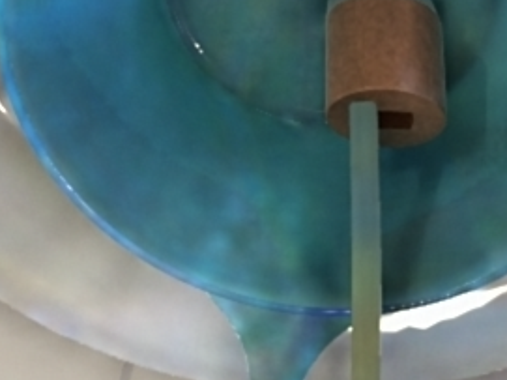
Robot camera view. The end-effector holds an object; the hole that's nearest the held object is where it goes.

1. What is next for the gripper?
Tilt the object's tail end 7° towards the camera, pivoting on its leading end. Roll it 7° clockwise, as seen from its tail end. Shift the object 3.9 mm right and 6.6 mm away from the camera. Then slide it straight in.
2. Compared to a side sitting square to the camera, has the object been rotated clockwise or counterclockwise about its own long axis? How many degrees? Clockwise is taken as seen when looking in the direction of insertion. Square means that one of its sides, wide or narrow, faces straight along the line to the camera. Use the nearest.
Unclear from this view: probably between 18° clockwise and 13° counterclockwise. I'd look again from closer, or from another side.
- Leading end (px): x=363, y=103
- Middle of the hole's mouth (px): x=386, y=120
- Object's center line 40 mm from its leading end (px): x=365, y=325
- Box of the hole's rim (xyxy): [358, 110, 413, 129]
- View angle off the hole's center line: 59°
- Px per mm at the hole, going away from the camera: 2.8
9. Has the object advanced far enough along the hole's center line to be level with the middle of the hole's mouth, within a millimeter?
Yes
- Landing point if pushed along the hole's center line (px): x=363, y=100
